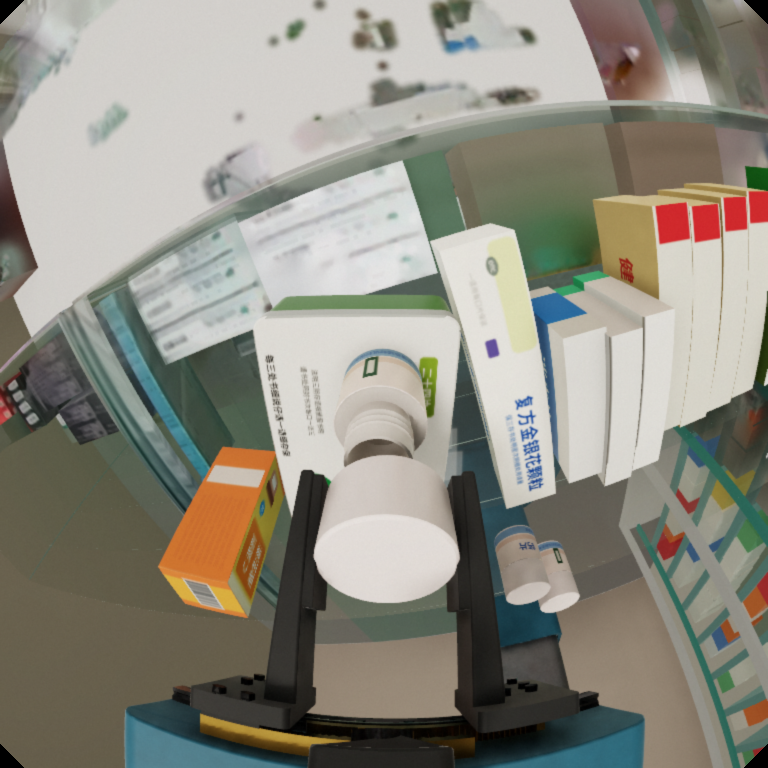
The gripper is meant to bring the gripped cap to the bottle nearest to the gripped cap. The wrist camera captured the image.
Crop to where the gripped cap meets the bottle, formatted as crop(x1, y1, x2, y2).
crop(280, 410, 510, 640)
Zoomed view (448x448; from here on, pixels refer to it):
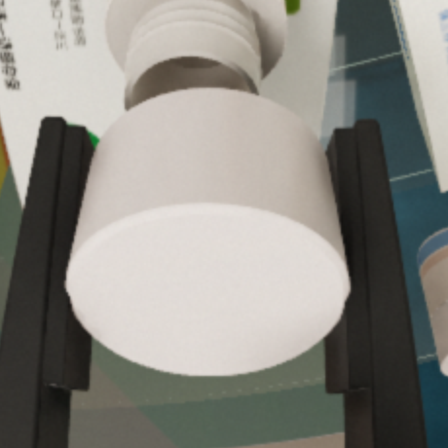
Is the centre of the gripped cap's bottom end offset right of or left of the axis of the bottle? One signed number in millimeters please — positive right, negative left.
3.8
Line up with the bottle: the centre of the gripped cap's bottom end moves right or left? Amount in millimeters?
3.8 mm left
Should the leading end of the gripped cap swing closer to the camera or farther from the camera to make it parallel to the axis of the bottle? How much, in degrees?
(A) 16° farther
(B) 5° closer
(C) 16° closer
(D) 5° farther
B
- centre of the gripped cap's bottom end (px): (209, 183)
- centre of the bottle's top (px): (191, 104)
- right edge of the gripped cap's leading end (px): (327, 185)
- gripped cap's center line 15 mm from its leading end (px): (208, 248)
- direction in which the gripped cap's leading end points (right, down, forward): [0.02, -0.40, 0.92]
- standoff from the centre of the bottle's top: 20.2 mm
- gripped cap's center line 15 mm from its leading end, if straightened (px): (208, 253)
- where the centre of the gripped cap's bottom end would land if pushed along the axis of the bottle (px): (211, 105)
